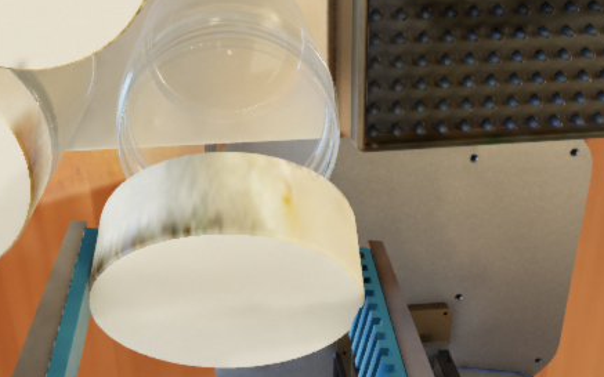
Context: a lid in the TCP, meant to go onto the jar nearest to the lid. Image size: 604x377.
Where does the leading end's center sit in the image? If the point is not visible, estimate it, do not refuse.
(229, 233)

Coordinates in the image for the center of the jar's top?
(229, 146)

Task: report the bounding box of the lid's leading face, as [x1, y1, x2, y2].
[100, 151, 355, 296]

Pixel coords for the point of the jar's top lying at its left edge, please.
(116, 150)

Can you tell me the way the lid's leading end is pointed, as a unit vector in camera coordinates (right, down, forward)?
[-0.03, -0.73, 0.68]

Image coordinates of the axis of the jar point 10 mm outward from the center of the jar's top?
(230, 163)

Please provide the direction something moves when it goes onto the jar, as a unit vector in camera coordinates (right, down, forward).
[-0.08, -0.39, 0.92]

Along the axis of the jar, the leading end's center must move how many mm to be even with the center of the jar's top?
13.8 mm

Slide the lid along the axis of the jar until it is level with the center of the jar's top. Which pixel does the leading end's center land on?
(228, 205)

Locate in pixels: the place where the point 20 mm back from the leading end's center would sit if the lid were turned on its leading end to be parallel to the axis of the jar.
(230, 283)

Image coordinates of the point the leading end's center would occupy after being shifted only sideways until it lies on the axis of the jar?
(230, 171)

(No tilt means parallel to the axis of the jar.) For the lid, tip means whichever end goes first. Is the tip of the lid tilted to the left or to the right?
The tip is tilted to the right.

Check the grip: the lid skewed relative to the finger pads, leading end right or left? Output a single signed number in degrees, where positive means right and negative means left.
0

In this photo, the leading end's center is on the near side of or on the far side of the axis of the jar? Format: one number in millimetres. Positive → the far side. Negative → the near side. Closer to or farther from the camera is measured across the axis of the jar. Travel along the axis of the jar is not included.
17.0

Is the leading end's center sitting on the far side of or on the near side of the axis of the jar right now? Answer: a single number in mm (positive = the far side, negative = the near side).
17.0

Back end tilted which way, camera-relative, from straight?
Away from the camera.

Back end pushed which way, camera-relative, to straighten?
Toward the camera.

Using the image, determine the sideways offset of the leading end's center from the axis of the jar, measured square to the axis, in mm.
17.0 mm
